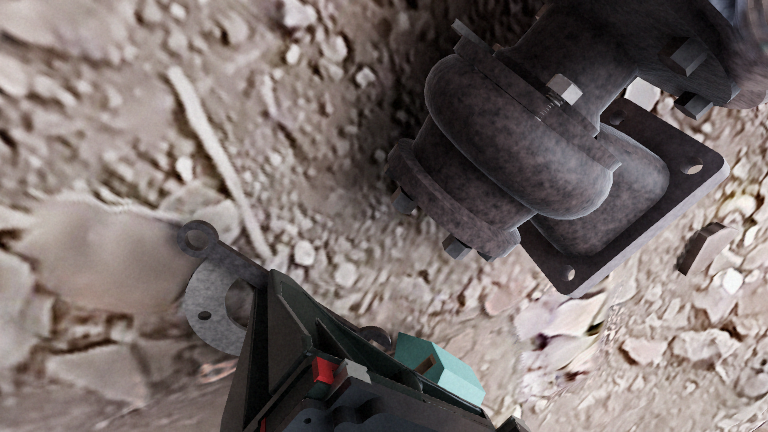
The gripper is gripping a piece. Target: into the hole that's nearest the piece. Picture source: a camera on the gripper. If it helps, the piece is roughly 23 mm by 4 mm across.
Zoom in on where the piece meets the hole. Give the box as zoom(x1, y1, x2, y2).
zoom(340, 300, 470, 430)
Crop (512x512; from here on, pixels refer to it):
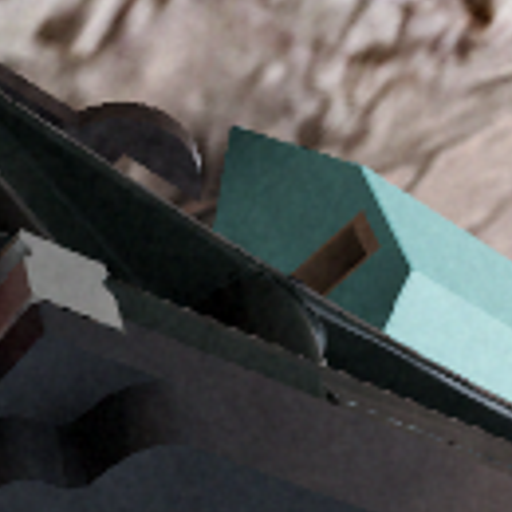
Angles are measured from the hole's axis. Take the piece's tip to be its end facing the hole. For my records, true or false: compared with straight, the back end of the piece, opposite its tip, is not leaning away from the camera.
False
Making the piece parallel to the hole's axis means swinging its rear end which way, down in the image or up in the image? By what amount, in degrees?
down, 2°
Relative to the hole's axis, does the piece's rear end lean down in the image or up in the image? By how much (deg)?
up, 2°
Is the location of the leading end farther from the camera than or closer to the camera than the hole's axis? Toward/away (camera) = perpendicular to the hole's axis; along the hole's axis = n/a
closer
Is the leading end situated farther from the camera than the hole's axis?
no
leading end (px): (175, 216)
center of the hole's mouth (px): (300, 291)
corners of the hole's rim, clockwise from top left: (236, 326), (352, 223), (367, 254), (248, 359)
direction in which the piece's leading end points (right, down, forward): [0.77, 0.57, 0.27]
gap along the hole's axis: 34.4 mm
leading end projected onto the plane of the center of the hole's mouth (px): (327, 301)
